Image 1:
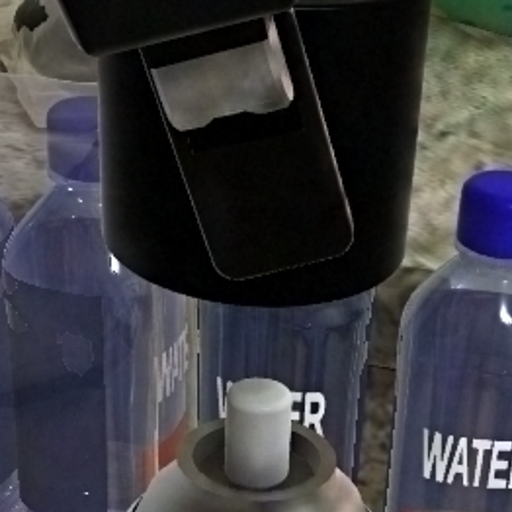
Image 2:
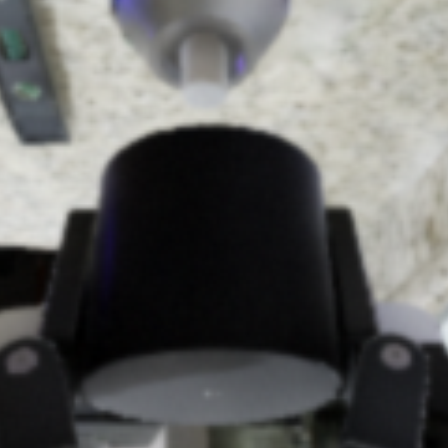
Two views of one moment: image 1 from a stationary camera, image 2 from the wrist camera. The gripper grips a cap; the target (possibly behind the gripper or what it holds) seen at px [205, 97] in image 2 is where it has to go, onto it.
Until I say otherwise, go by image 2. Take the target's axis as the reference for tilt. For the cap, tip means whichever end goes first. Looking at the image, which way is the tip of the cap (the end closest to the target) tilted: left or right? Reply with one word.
right
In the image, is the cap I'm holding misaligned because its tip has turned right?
Yes
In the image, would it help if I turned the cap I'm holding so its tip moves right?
No
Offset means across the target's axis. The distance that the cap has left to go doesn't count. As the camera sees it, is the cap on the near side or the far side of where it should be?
the near side
